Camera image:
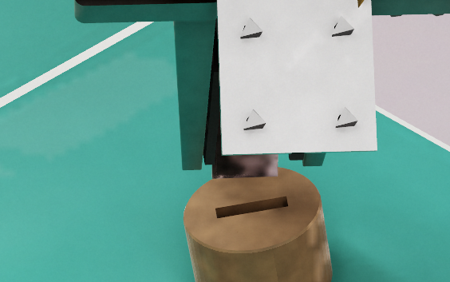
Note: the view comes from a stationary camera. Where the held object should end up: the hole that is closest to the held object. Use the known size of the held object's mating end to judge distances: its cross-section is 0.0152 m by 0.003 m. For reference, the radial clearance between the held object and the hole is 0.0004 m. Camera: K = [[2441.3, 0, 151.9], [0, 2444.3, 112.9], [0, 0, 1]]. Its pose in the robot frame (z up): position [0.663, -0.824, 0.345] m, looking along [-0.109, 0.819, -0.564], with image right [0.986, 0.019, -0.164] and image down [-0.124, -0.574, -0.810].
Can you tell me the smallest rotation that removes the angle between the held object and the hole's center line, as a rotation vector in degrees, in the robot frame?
[7, -9, 0]
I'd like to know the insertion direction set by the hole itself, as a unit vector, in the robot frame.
[0.00, 0.00, -1.00]
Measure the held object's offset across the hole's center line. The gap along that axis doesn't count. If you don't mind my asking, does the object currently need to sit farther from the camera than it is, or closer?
closer
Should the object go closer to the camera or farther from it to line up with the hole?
Closer
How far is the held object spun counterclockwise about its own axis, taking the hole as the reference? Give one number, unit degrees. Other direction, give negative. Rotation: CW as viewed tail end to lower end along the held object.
0.4
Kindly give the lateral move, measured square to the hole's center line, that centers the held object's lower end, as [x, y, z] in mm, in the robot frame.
[0.8, -5.2, 0.0]
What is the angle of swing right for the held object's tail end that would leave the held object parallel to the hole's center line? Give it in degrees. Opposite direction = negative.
-9.4
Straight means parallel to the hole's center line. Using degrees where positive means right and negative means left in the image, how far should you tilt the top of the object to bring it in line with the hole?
-9.4°
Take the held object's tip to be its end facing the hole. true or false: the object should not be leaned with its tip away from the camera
false
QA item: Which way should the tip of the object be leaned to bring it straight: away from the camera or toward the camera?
The tip should be leaned 6.7° away from the camera.
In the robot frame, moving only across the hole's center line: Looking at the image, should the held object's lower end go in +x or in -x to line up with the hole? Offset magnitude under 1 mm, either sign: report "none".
none
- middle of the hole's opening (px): [251, 207]
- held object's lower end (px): [244, 175]
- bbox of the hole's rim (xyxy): [215, 196, 288, 218]
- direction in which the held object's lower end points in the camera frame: [0.01, 0.89, 0.46]
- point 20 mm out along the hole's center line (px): [238, 134]
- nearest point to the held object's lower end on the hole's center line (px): [248, 188]
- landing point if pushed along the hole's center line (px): [247, 193]
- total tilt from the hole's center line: 11.5°
